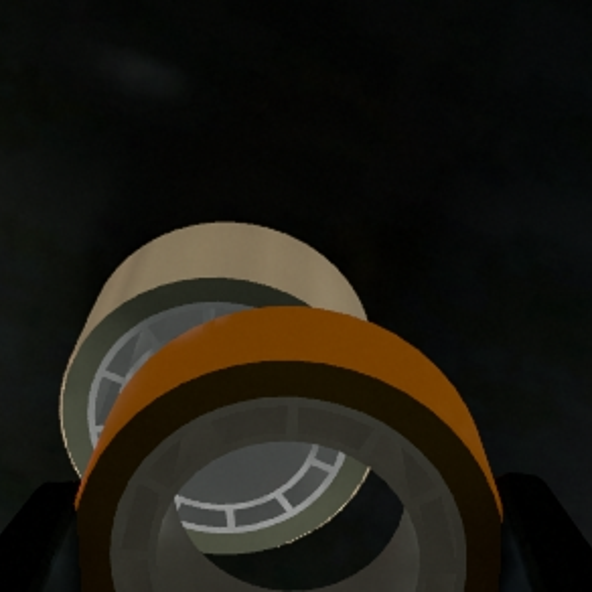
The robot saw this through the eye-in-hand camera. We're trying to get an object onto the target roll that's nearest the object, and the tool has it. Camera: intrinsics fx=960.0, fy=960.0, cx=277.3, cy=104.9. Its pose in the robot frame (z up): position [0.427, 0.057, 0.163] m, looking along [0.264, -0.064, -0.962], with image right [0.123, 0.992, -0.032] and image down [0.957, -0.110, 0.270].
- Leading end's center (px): (289, 488)
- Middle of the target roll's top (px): (219, 421)
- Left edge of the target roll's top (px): (57, 406)
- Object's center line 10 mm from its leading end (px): (287, 547)
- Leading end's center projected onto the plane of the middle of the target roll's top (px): (292, 388)
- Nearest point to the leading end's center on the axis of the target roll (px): (203, 525)
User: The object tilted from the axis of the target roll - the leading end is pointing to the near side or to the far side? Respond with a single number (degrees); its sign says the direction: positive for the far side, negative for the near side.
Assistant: 4.7
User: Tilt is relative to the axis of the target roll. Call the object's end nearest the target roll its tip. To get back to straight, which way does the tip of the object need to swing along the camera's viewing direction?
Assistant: Toward the camera
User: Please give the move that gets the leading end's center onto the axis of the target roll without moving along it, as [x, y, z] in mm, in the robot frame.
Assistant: [3.9, -10.1, 0.0]
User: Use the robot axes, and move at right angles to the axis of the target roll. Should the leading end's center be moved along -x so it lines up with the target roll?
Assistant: No
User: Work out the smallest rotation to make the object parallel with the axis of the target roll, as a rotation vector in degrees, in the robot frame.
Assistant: [1, 5, 0]
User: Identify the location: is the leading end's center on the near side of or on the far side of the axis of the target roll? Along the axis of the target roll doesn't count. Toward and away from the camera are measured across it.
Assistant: Near side
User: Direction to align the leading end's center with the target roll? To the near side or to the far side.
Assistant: Far side
